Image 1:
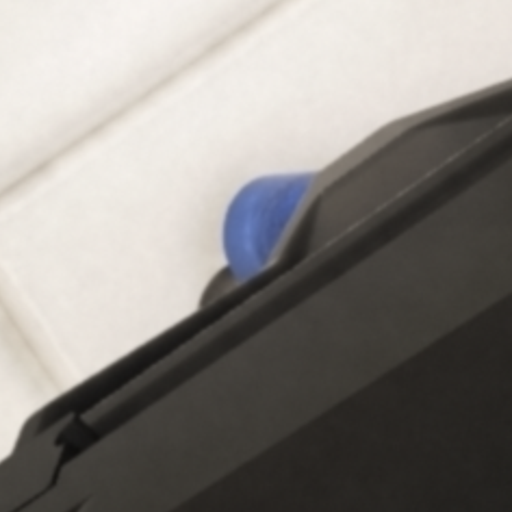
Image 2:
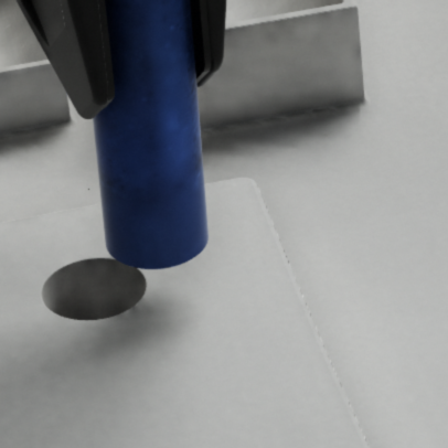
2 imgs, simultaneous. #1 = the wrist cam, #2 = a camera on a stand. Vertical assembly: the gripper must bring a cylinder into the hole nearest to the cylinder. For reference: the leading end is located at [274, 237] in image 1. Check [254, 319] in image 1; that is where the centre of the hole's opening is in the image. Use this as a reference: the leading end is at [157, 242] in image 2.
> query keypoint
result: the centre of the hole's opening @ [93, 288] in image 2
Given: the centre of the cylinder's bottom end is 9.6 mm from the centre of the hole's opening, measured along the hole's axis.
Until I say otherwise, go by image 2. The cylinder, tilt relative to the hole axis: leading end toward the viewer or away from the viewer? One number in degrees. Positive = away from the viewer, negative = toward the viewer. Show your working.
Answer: If it were straight, the cylinder would be seen about 56° from end-on
It's seen about 56° from end-on
Its rear end leans 56 - 56 = 0°
Answer: 0
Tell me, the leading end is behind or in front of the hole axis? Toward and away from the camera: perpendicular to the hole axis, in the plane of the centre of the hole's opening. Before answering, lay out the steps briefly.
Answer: Image 2: leading end at [157, 242], hole at [93, 288]
Image 1: leading end at [274, 237], hole at [254, 319]
Let g be the gap along the axis, d the offset away from image 2's camera, and s the offset to the right in image 2
s ≈ 10.7 mm
In image 2 it looks 5.7 mm out along the axis: 0.82 g + 0.57 d - 0.01 s = 5.7
In image 1 it looks 0.9 mm out along the axis: 0.43 g - 0.71 d - 0.55 s = 0.9
Solving: g = 9.7 mm, d = -3.7 mm
Answer: In front
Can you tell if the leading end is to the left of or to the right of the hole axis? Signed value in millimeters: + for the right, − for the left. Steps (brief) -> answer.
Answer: Leading end at [157, 242], hole at [93, 288]
Gap along the axis ≈ 9.6 mm
Pushed straight in, it lands at [163, 293]
Its miss has a component of 68.3 px to the right
Scale that way ≈ 6.36 px/mm
Offset = 68.3 / 6.36 = 10.7 mm
Answer: 10.7
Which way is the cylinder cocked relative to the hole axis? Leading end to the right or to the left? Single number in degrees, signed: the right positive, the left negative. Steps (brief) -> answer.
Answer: Leading end at [157, 242]
30 mm back along its center line: [142, 76]
If it were straight, that would be at [137, 75]
The difference has a component of 4.4 px to the right
At about 6.75 px/mm, that's 4.4 / 6.75 = 0.7 mm
Its rear end leans asin(0.7 / 30) = 1° that way, so its leading end points to the left
Answer: -1
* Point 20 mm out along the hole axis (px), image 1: [324, 330]
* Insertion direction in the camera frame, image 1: [-0.43, -0.02, 0.90]
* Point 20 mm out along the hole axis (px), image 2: [79, 182]
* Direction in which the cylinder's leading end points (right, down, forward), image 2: [0.08, 0.80, 0.60]
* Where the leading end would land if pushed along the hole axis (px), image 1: [243, 235]
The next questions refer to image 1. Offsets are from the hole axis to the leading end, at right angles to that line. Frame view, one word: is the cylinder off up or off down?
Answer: up
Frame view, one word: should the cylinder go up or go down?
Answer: down
